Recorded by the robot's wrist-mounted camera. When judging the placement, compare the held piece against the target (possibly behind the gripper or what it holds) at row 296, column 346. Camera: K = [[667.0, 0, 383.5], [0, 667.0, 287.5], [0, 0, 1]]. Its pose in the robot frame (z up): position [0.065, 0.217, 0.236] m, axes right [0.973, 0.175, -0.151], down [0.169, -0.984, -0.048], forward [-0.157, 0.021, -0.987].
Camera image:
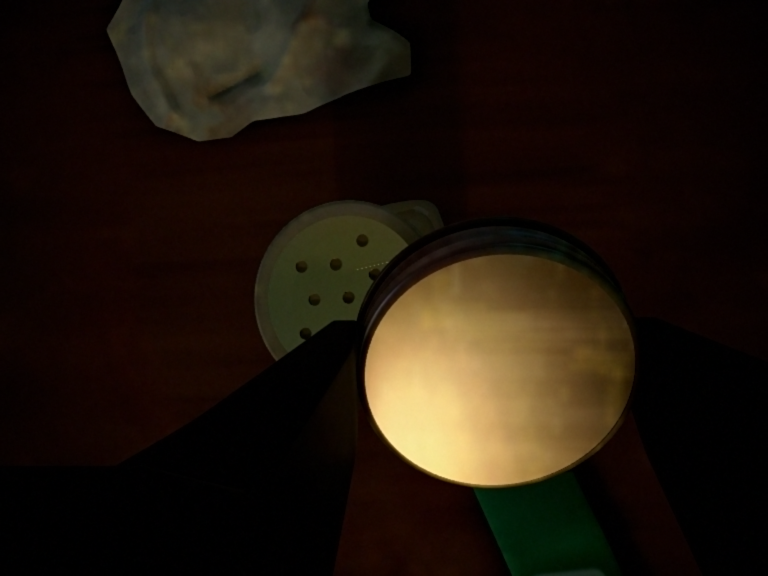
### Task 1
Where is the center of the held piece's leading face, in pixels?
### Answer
(490, 345)

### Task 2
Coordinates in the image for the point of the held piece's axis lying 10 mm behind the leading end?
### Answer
(497, 377)

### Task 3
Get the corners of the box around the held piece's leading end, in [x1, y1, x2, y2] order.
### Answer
[354, 214, 629, 454]

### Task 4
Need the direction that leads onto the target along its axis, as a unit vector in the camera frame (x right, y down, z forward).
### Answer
[0.15, 0.05, 0.99]

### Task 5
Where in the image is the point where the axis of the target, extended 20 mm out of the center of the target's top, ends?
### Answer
(322, 292)

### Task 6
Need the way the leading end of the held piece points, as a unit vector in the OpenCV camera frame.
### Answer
[0.03, -0.41, 0.91]

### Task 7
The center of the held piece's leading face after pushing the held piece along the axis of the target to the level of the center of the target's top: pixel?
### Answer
(489, 341)

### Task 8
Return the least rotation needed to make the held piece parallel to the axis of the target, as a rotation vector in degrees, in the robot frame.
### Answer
[-26, -11, 0]

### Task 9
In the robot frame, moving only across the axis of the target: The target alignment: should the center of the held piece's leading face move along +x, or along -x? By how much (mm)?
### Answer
-x, 29.4 mm

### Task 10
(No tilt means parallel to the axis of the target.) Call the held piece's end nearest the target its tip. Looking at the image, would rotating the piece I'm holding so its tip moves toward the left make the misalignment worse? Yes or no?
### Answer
Yes

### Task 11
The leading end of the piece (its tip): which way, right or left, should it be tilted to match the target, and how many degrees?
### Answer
Right, 6°

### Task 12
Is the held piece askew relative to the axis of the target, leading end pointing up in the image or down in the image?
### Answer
up

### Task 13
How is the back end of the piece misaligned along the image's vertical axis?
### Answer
Tilted down

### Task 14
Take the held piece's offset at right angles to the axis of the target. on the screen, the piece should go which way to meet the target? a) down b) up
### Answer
b

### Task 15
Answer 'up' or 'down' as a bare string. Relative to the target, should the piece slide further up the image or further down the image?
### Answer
up
